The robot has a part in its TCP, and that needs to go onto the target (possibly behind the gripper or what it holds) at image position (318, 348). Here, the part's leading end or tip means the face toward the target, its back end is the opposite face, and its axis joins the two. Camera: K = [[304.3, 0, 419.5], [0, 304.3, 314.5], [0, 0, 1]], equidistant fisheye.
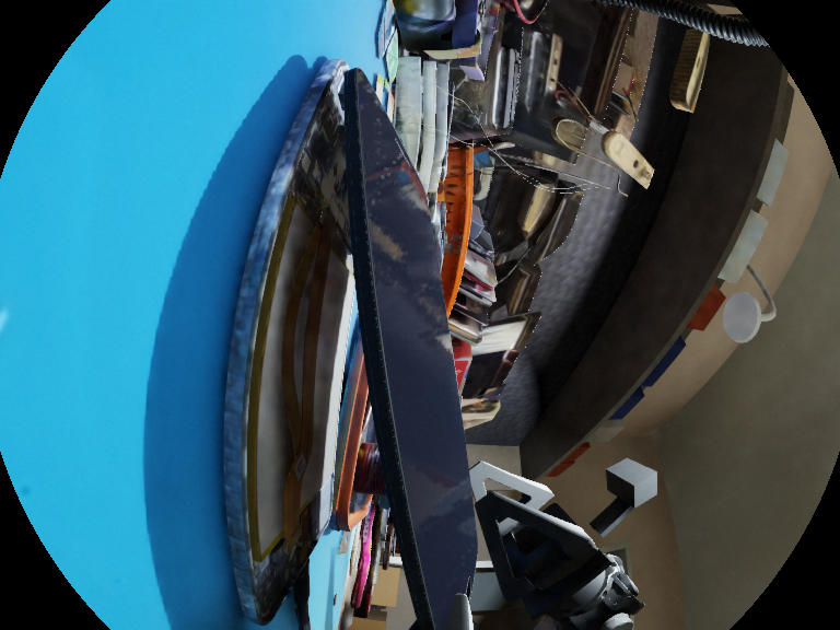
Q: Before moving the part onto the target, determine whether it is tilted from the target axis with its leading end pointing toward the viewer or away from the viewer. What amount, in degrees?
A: Away, 16°
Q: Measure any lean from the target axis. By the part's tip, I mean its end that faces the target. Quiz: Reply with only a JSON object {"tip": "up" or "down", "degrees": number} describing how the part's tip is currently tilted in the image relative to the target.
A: {"tip": "down", "degrees": 14}
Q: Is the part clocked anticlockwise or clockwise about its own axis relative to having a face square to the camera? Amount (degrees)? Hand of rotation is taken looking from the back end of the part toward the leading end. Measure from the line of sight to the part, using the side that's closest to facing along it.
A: Anticlockwise, 7°
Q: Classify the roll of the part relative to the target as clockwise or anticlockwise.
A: Anticlockwise
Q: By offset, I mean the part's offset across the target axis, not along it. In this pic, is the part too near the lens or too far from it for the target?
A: Too near
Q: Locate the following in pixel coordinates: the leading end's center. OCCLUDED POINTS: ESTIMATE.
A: [424, 393]
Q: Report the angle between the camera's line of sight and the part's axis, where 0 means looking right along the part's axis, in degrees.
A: 76°
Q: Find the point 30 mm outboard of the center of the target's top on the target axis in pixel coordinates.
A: [416, 362]
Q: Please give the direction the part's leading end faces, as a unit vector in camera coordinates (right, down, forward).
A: [-0.96, 0.17, 0.22]
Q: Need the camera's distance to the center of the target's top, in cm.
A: 9.4 cm
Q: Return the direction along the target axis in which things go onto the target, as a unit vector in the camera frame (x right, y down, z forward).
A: [-0.99, -0.12, 0.01]
